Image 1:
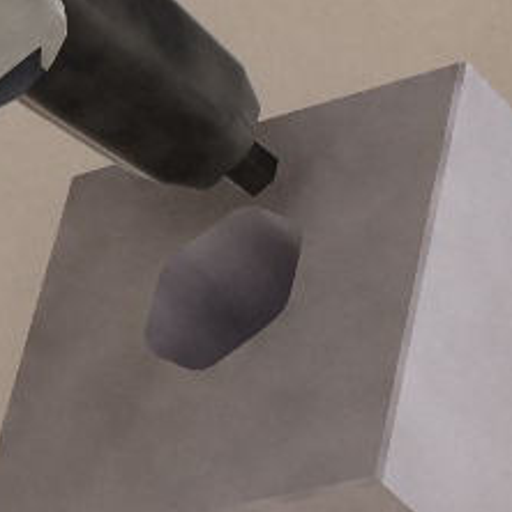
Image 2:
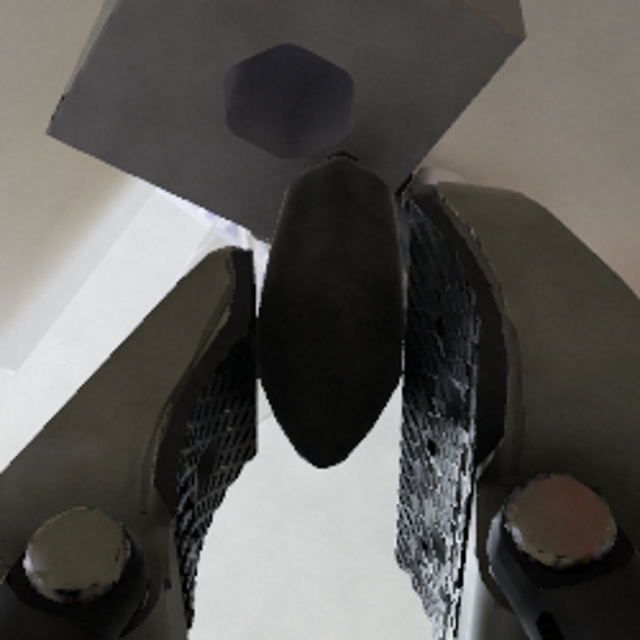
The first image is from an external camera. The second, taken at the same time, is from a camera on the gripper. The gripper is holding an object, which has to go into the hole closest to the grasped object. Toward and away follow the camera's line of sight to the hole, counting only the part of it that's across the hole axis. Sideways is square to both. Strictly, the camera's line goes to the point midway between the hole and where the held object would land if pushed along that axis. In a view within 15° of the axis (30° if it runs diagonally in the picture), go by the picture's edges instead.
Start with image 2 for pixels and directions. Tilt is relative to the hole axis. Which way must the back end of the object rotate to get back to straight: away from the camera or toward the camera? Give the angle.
Away from the camera, 5°
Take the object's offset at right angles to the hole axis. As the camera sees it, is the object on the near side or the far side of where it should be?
the far side
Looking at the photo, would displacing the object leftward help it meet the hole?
Yes
